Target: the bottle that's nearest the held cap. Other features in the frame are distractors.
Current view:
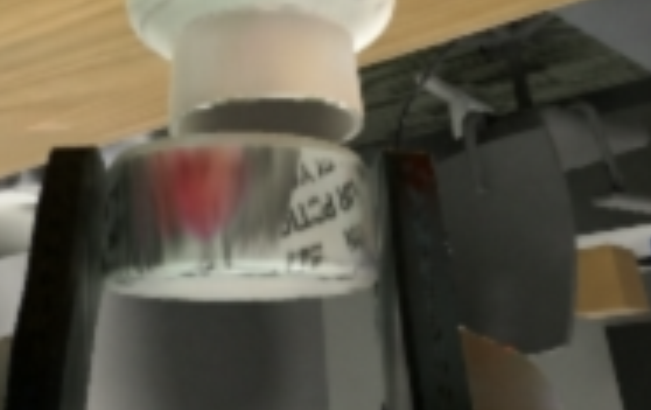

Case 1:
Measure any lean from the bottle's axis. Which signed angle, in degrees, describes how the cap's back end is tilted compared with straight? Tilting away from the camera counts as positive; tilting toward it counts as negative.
+4°
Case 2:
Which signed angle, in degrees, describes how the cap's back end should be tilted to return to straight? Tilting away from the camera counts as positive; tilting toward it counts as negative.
-4°
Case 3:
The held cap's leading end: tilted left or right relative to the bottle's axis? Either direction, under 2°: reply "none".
none
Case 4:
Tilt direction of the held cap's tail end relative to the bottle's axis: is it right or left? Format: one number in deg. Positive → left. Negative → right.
1
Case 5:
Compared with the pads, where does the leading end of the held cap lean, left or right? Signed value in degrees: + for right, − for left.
-1
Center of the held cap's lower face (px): (236, 160)
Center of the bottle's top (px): (266, 130)
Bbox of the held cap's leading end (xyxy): [109, 129, 362, 184]
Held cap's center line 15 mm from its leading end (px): (236, 268)
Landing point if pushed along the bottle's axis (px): (236, 127)
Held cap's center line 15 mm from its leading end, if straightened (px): (238, 267)
